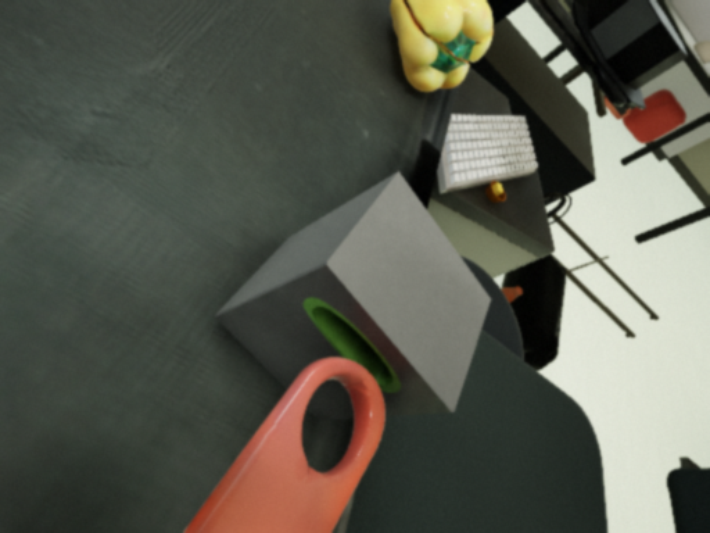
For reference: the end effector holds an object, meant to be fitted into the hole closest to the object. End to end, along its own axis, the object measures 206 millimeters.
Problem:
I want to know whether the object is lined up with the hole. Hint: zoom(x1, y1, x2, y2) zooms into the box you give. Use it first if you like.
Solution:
zoom(190, 143, 580, 533)
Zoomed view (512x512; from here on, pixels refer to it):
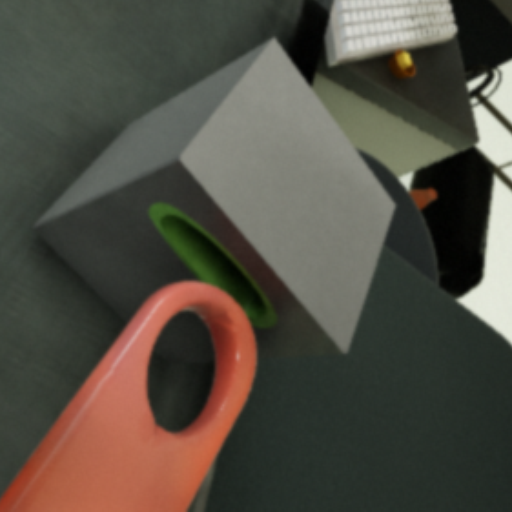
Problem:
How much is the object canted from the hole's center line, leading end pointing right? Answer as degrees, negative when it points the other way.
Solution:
1.4
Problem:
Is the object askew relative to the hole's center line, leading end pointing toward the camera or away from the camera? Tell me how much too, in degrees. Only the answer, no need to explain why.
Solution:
away, 0.5°
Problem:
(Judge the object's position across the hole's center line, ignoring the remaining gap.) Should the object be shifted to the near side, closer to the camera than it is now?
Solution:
Yes
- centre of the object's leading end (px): (226, 302)
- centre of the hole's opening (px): (215, 268)
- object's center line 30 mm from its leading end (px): (131, 467)
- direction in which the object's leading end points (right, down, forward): [0.45, -0.59, 0.67]
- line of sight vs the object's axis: 59.0°
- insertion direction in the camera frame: [0.43, -0.61, 0.67]
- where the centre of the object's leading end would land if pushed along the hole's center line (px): (234, 287)
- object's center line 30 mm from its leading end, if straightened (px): (135, 470)
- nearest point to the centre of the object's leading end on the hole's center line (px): (206, 282)
